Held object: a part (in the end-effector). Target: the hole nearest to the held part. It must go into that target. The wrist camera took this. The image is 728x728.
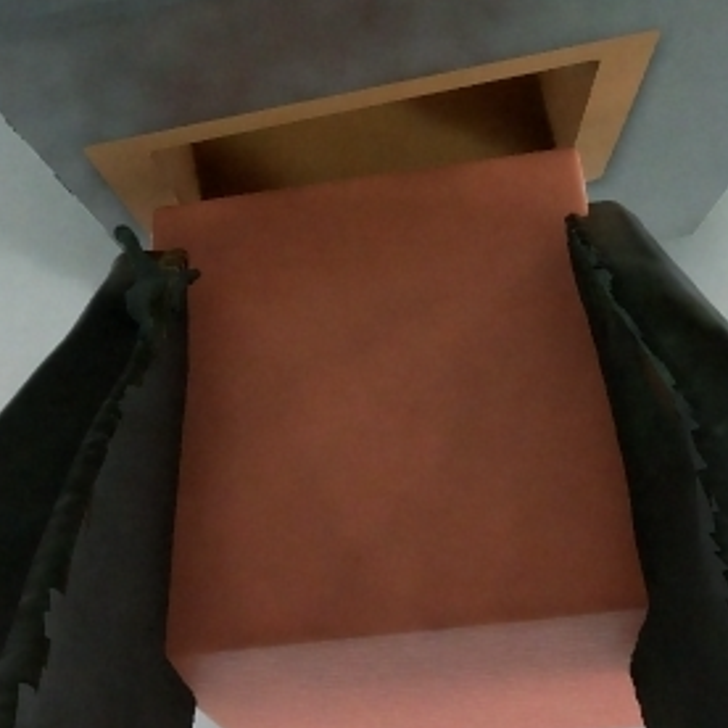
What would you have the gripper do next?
Swing the part's back end 7.4 deg to the right and 17.0 deg away from the viewer, pivoting on its leading end. Twist it 7.4 deg clockwise, as seen from its back end. Move the part 3 mm toward the viewer. Then push it straight in.
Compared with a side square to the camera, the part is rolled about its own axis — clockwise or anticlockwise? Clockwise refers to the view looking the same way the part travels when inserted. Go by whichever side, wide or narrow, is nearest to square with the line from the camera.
Anticlockwise
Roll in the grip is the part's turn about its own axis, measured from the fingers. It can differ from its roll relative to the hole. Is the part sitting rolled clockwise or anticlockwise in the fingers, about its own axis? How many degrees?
Anticlockwise, 7.2 deg
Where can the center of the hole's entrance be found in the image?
[382, 166]
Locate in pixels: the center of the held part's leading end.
[400, 273]
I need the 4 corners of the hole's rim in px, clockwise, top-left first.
[145, 152], [603, 57], [563, 176], [209, 250]
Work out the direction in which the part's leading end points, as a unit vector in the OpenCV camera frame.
[-0.04, -0.77, 0.63]
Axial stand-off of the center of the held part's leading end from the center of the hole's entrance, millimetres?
9 mm
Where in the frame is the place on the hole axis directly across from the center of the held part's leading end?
[403, 267]
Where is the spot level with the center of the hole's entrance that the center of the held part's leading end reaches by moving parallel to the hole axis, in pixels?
[379, 174]
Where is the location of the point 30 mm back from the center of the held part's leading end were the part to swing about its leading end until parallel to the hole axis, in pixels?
[477, 637]
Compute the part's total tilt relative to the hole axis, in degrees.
18.5 deg
